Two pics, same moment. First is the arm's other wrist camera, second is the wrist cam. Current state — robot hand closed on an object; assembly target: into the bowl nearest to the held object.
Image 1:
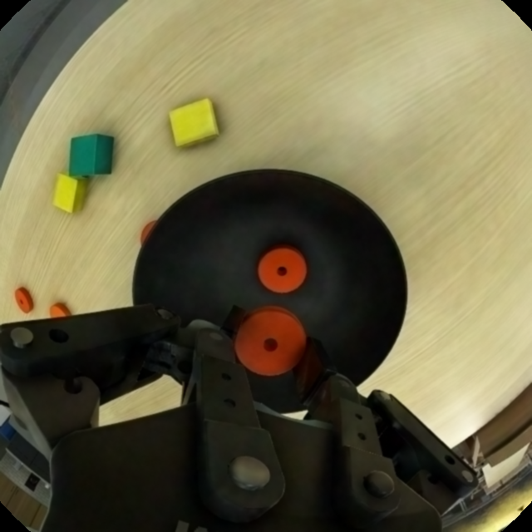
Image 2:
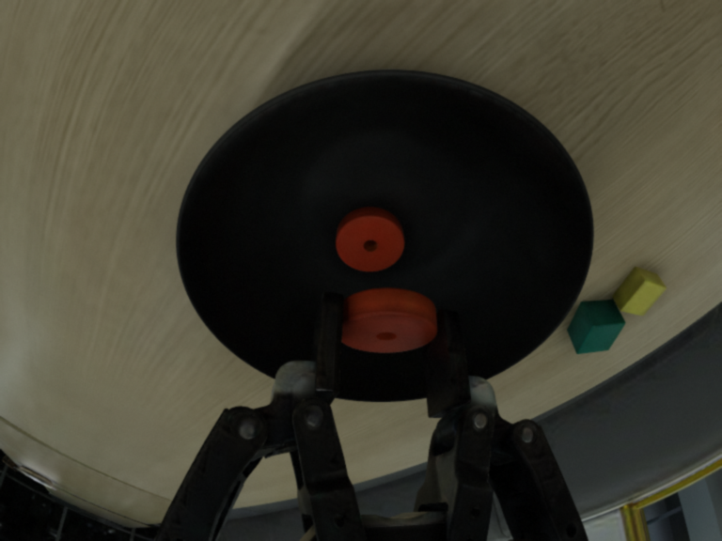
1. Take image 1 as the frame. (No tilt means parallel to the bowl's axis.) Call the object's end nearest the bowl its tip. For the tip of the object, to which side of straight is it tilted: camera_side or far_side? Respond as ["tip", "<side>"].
["tip", "far_side"]
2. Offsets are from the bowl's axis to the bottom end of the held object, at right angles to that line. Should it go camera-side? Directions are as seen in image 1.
Yes.
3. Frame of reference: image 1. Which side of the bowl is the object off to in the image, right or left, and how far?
Right, 0.7 mm
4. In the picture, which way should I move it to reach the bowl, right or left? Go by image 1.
left
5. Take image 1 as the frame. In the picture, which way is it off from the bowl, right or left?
right
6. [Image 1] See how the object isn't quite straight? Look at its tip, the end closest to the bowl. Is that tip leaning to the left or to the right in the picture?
Left
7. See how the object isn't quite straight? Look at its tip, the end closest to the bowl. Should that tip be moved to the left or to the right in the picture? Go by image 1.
Right
